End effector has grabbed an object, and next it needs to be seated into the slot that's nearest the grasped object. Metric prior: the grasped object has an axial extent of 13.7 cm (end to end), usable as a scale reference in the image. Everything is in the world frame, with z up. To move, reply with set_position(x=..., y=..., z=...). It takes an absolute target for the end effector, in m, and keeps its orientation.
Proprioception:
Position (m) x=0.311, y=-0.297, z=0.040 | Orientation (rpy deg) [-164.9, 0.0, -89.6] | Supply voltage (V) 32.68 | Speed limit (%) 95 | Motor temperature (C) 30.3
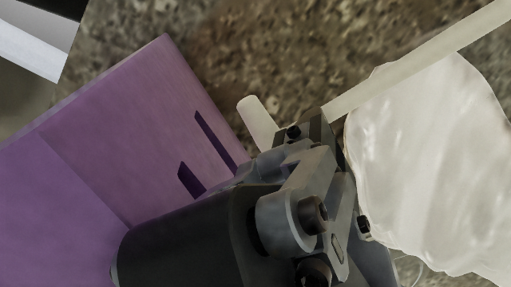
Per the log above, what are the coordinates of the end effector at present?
x=0.311, y=-0.297, z=0.040
